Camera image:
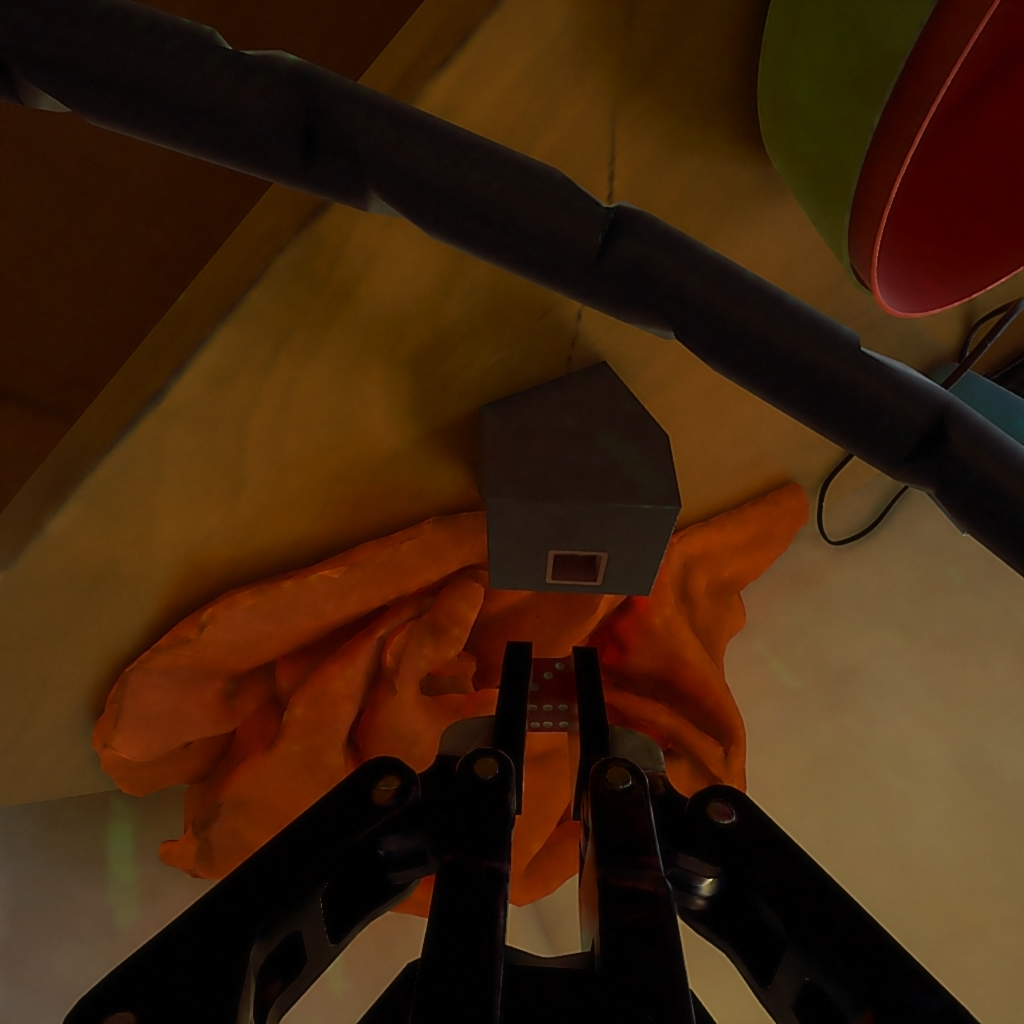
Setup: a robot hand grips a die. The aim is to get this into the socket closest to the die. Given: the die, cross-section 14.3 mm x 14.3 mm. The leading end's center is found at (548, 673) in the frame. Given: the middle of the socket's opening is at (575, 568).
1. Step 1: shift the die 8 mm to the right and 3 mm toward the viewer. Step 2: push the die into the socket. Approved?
Not yet. Swing the die's back end 15 degrees away from the viewer, pivoting on its leading end. Turn it 6 degrees clockwise, as seen from its back end. Then make that move, and slide it straight in.
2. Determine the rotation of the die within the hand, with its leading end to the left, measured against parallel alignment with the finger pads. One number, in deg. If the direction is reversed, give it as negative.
0
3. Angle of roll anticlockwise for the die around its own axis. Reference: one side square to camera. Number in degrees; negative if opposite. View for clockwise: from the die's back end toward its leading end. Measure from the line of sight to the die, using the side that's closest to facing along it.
3
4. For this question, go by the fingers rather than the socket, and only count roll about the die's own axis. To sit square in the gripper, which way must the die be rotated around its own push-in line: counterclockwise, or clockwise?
It must be rotated clockwise, by 6 degrees.
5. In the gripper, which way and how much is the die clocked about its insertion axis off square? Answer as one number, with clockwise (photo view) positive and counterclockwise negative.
-6°
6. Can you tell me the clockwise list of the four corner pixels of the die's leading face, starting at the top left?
(521, 656), (573, 656), (574, 690), (525, 690)
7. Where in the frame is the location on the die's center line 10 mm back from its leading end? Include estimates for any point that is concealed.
(548, 703)
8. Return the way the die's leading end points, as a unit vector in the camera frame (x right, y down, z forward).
[0.06, -0.57, 0.82]
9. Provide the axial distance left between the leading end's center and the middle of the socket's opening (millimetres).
34
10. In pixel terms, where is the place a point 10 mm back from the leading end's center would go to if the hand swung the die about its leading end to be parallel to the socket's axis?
(548, 708)
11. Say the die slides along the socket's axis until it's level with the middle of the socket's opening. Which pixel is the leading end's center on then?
(549, 572)
